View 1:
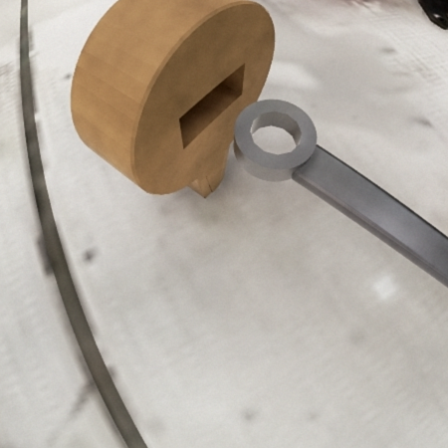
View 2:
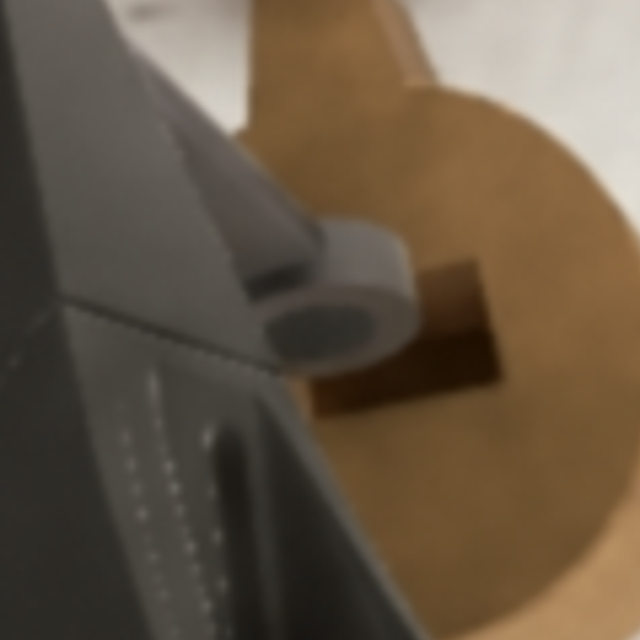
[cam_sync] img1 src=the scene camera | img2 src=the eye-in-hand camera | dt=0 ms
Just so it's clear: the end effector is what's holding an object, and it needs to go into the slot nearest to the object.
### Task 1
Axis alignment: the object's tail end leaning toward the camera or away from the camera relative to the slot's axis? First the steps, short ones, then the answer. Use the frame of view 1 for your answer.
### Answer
Leading end at [241, 118]
50 mm back along its center line: [430, 243]
If it were straight, that would be at [433, 246]
The difference has a component of 3.6 px away from the camera
At about 1.36 px/mm, that's 3.6 / 1.36 = 2.6 mm
Its tail end leans asin(2.6 / 50) = 3° that way, so its leading end points toward the camera
Answer: Away
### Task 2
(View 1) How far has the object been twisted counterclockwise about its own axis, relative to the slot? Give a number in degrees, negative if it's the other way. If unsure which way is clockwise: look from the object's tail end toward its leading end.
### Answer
4
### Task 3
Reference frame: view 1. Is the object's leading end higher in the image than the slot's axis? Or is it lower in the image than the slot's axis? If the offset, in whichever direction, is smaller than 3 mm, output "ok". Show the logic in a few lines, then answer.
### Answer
Leading end at [241, 118], slot at [214, 104]
Gap along the axis ≈ 8.7 mm
Pushed straight in, it lands at [210, 101]
Its miss has a component of 1.3 px up in the image
Scale that way ≈ 4.28 px/mm
Offset = 1.3 / 4.28 = 0.3 mm
Answer: ok
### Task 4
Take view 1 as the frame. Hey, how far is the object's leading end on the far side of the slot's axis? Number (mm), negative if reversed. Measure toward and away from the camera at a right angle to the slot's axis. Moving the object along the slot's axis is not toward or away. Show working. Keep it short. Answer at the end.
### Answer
View 1: leading end at [241, 118], slot at [214, 104]
View 2: leading end at [349, 337], slot at [367, 345]
Let g be the gap along the axis, d the offset away from view 1's camera, and s the offset downward in view 1
s ≈ -0.3 mm
In view 1 it looks 6.8 mm out along the axis: 0.9 g + 0.43 d = 6.8
In view 2 it looks 1.5 mm out along the axis: 0.43 g + 0.9 d - 0.05 s = 1.5
Solving: g = 8.8 mm, d = -2.5 mm
Answer: -2.5
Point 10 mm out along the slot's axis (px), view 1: [248, 124]
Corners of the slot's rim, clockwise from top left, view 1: [178, 118], [245, 62], [242, 94], [183, 149]
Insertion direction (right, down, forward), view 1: [-0.82, -0.56, 0.12]
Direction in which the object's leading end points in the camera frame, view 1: [-0.83, -0.55, 0.06]
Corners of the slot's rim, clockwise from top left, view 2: [240, 312], [476, 257], [504, 382], [258, 433]
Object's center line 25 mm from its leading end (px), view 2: [226, 228]
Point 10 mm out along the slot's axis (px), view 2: [327, 310]
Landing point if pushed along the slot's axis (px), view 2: [384, 367]
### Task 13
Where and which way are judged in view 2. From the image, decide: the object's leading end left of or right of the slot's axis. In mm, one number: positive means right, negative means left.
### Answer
1.2
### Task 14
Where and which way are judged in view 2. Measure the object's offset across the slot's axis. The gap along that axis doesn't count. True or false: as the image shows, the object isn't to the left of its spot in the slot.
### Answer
True
